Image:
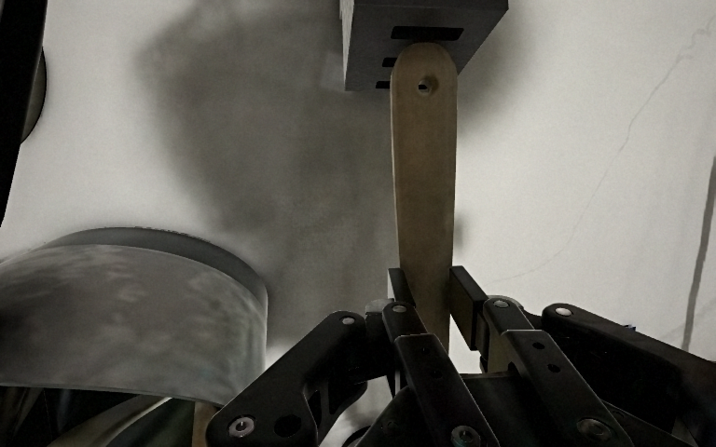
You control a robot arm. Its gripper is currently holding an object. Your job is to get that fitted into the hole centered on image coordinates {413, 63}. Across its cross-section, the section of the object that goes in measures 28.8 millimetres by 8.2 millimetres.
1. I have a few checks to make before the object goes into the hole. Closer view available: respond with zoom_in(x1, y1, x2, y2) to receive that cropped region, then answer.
zoom_in(210, 0, 550, 340)
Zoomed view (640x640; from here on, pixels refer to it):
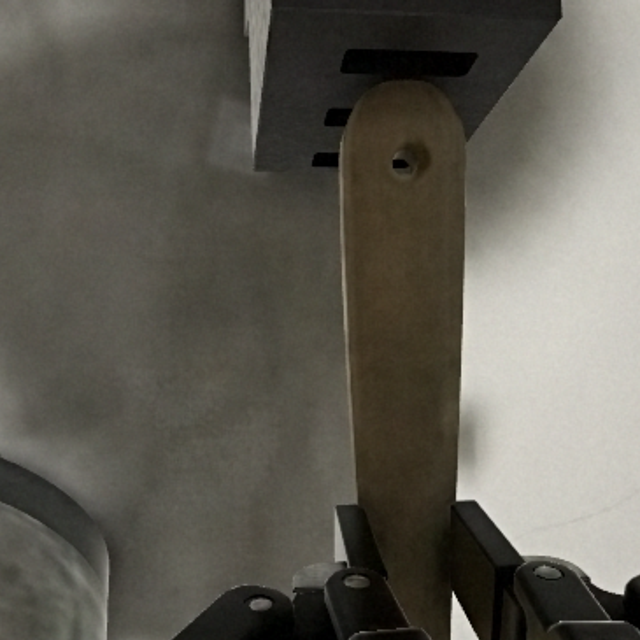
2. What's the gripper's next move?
Tilt the object's back end 11° to the near side, pivoting on its leading end. Twist it 4° clockwise, as seen from its back end. Shift the object 5 mm left and 16 mm to the far side. Then push it straight in.
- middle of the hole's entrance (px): (382, 118)
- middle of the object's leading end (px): (401, 84)
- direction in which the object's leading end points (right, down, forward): [-0.03, -0.99, -0.12]
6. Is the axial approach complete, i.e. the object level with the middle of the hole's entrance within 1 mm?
yes
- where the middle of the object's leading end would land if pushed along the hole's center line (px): (400, 80)
